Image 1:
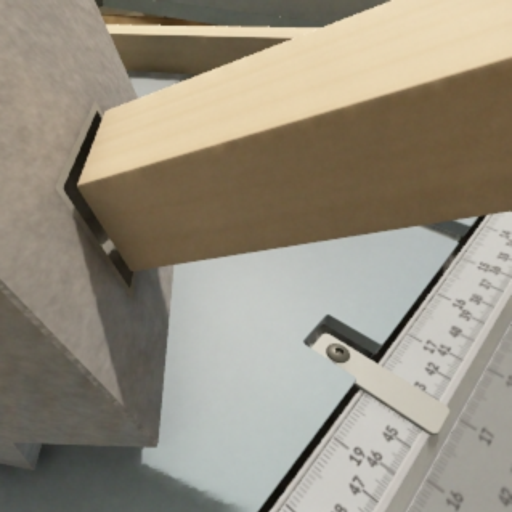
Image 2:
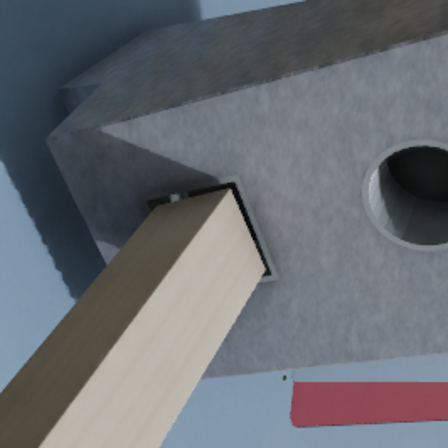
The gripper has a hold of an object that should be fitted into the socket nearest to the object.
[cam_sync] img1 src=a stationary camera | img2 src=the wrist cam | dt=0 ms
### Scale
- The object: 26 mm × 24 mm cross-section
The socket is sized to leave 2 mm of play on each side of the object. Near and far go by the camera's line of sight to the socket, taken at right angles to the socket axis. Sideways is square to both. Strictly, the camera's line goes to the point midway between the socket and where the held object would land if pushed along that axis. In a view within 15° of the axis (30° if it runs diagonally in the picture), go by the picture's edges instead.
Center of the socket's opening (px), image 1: (113, 197)
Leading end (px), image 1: (117, 190)
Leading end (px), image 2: (211, 237)
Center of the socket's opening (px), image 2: (209, 237)
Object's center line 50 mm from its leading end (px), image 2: (136, 341)
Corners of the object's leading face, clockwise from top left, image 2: (156, 205), (230, 187), (266, 269), (193, 283)
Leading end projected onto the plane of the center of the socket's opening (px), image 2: (213, 233)
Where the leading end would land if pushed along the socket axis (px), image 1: (108, 193)

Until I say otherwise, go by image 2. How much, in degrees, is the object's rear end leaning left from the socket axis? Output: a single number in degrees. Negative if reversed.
2

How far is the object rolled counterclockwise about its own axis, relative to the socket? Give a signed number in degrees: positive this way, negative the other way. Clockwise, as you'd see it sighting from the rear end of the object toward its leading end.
2

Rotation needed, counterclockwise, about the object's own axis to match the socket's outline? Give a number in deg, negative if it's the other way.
-2

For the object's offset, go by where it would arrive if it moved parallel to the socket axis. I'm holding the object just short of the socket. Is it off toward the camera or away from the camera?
It's off toward the camera.

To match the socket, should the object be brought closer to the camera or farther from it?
Farther
